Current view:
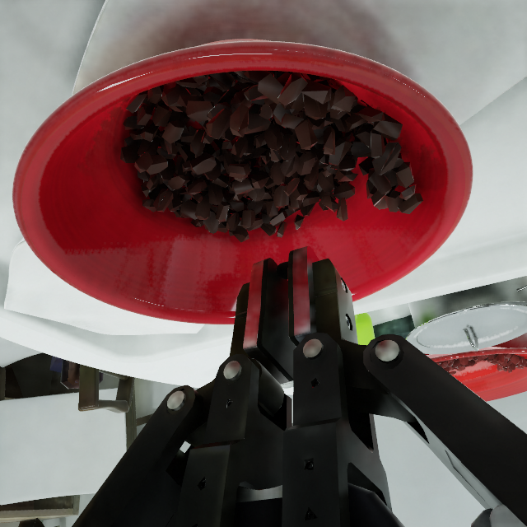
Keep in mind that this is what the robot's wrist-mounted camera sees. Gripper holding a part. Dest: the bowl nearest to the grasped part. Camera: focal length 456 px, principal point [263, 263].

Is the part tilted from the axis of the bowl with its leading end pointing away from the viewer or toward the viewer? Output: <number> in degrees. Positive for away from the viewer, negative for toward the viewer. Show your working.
If it were straight, the part would be seen about 61° from end-on
It's seen about 60° from end-on
Its rear end leans 61 - 60 = 1° toward the viewer, so its leading end points away from the viewer
Answer: 1

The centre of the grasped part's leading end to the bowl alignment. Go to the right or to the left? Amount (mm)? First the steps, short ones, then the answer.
Leading end at [290, 265], bowl at [254, 239]
Gap along the axis ≈ 19.3 mm
Pushed straight in, it lands at [285, 219]
Its miss has a component of 32.5 px to the right
Scale that way ≈ 2.67 px/mm
Offset = 32.5 / 2.67 = 12.2 mm
Answer: left, 12.2 mm

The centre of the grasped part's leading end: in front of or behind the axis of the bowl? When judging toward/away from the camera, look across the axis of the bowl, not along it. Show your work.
Leading end at [290, 265], bowl at [254, 239]
Gap along the axis ≈ 19.3 mm
Pushed straight in, it lands at [285, 219]
Its miss has a component of 17.6 px toward the viewer
Scale that way ≈ 1.5 px/mm
Offset = 17.6 / 1.5 = 11.7 mm
Answer: in front
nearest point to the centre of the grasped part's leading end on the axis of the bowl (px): [257, 284]
